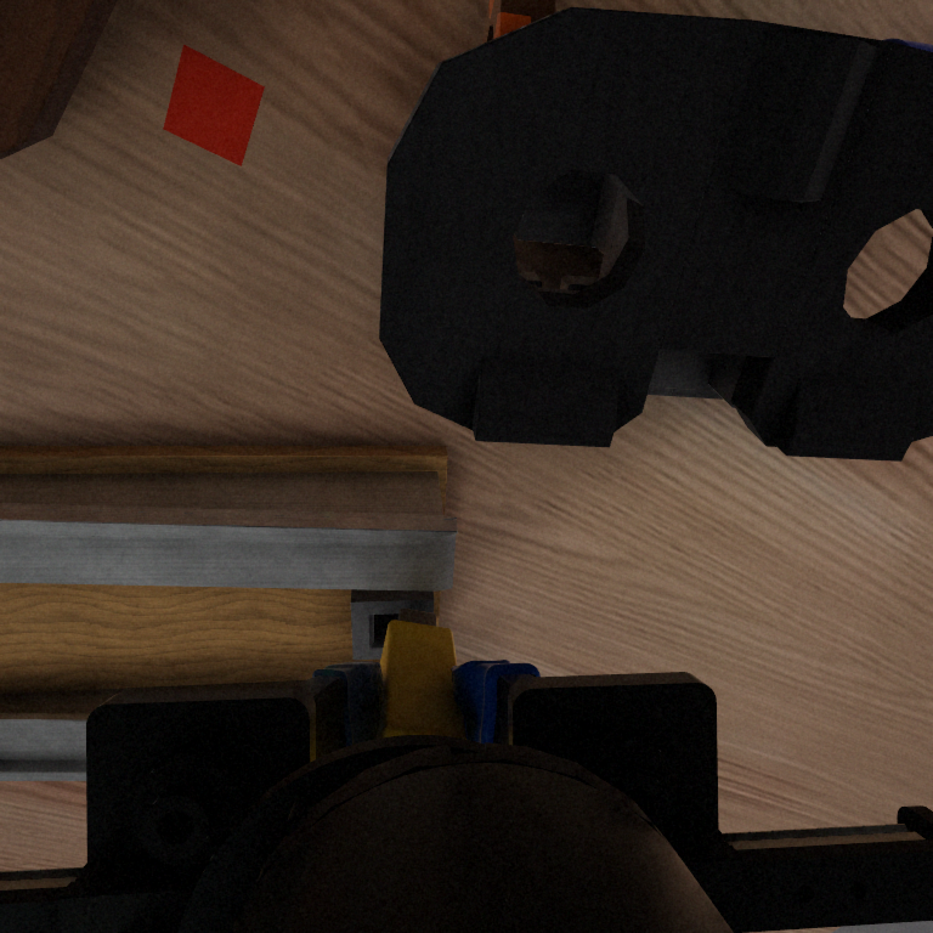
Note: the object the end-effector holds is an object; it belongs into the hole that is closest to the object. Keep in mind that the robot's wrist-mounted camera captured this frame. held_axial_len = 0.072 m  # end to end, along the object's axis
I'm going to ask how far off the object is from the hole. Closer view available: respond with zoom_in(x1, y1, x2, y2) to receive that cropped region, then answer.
zoom_in(290, 500, 540, 750)
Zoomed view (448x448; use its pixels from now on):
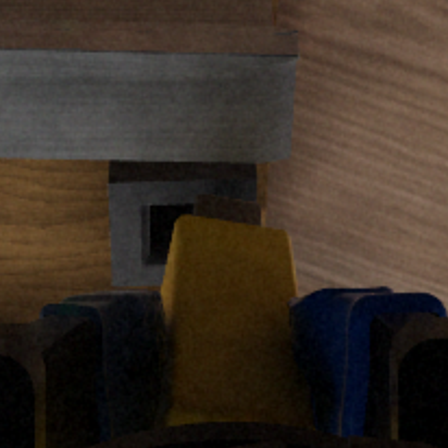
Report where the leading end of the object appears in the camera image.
(222, 220)
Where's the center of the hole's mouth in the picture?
(183, 234)
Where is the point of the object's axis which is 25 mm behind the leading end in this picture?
(224, 290)
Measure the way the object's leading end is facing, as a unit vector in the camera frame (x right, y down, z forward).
[-0.09, -0.23, 0.97]
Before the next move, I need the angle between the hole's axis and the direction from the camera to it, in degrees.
45.8 degrees
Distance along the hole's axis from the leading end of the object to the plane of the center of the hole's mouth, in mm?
4.3 mm
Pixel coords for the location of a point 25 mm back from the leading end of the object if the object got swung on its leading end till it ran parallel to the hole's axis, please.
(228, 328)
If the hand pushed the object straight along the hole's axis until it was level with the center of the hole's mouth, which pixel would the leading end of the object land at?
(221, 204)
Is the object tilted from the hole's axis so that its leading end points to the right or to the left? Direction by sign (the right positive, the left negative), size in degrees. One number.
1.1
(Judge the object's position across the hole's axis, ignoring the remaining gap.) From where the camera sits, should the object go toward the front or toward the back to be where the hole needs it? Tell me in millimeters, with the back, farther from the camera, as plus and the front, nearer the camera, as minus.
+7.4 mm
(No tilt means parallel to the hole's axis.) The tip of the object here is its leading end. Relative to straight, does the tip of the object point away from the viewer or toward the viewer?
away
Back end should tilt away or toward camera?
away
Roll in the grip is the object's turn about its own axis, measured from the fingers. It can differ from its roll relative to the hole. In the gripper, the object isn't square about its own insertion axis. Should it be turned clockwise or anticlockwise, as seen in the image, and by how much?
anticlockwise, 12.2°
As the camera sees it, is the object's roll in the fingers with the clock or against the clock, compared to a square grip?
with the clock
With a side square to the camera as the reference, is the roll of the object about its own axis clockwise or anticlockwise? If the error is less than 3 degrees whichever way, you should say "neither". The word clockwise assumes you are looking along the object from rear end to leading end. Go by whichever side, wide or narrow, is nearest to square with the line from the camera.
clockwise
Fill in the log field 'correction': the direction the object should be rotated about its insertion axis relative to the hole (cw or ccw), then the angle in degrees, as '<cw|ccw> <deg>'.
ccw 10.8
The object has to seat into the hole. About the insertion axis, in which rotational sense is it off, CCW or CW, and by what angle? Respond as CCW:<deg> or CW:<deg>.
CW:10.8
